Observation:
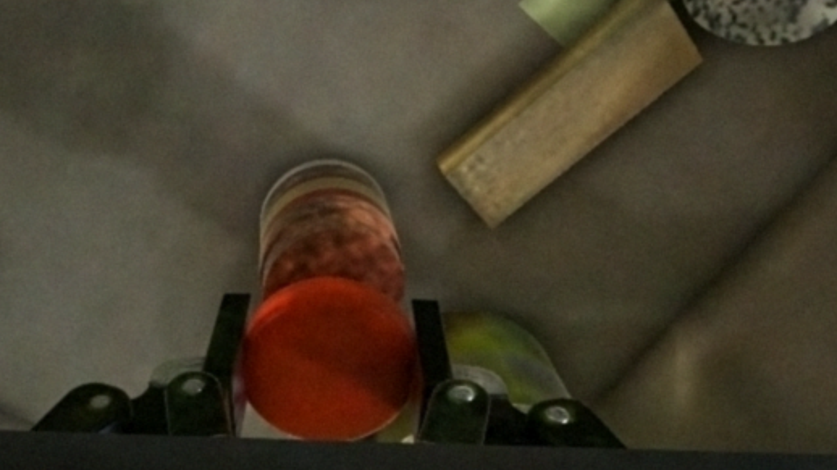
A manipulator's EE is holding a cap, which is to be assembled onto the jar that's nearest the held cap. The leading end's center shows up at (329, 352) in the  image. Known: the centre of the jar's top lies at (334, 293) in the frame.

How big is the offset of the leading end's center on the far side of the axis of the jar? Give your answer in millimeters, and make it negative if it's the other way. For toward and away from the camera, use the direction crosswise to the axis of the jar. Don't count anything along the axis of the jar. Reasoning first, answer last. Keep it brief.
Leading end at (329, 352), jar at (334, 293)
Gap along the axis ≈ 27.2 mm
Pushed straight on, it lands at (319, 297)
Its miss has a component of 0.7 px away from the camera
Scale that way ≈ 3.07 px/mm
Offset = 0.7 / 3.07 = 0.2 mm
Answer: 0.2

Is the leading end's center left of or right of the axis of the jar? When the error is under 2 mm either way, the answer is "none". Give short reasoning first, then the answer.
Leading end at (329, 352), jar at (334, 293)
Gap along the axis ≈ 27.2 mm
Pushed straight on, it lands at (319, 297)
Its miss has a component of 15.5 px left
Scale that way ≈ 3.59 px/mm
Offset = 15.5 / 3.59 = 4.3 mm
Answer: left

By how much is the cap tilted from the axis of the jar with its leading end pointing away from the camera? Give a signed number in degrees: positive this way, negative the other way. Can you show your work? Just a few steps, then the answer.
Leading end at (329, 352)
10 mm back along its center line: (327, 375)
If it were straight, that would be at (333, 376)
The difference has a component of 1.6 px toward the camera
At about 3.32 px/mm, that's 1.6 / 3.32 = 0.5 mm
Its tail end leans asin(0.5 / 10) = 3° that way, so its leading end points away from the camera
Answer: 3
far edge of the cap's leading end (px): (342, 420)
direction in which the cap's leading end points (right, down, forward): [0.06, -0.54, 0.84]
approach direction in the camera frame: [-0.08, -0.56, 0.82]
